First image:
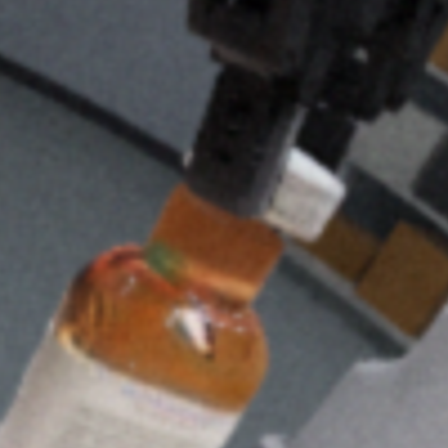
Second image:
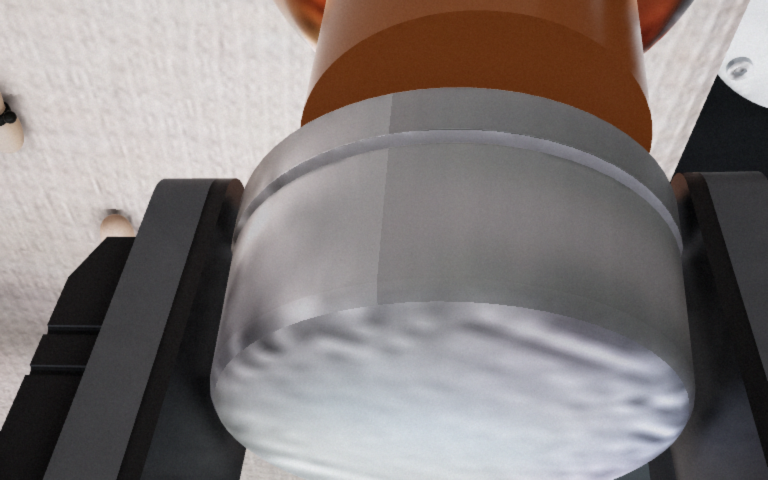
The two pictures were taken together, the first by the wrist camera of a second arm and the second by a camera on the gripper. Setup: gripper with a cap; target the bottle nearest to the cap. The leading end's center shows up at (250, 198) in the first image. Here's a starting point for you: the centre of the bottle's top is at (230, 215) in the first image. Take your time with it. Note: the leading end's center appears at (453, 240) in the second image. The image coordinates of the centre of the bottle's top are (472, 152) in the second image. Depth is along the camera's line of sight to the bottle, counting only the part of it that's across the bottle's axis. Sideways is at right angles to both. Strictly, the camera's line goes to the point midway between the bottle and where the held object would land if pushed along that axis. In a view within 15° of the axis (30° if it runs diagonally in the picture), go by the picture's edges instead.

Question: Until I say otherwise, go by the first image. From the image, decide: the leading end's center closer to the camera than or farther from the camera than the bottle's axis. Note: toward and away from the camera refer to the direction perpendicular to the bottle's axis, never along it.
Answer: closer

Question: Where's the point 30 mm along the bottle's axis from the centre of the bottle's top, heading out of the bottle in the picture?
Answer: (275, 135)

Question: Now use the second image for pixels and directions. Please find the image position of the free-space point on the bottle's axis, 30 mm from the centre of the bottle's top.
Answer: (471, 436)

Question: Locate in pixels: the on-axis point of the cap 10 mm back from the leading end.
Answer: (453, 332)

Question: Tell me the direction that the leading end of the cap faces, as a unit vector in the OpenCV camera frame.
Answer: [0.05, -0.81, 0.58]

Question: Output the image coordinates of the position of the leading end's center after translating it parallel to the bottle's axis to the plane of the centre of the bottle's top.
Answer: (455, 173)

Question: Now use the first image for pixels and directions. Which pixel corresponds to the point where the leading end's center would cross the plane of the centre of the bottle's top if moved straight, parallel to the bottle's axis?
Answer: (237, 221)

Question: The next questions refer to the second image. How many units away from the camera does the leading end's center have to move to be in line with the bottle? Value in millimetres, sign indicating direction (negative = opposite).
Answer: -3.1

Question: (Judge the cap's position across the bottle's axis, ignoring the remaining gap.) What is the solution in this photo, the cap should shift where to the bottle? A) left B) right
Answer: B

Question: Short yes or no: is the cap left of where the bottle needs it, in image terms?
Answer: Yes
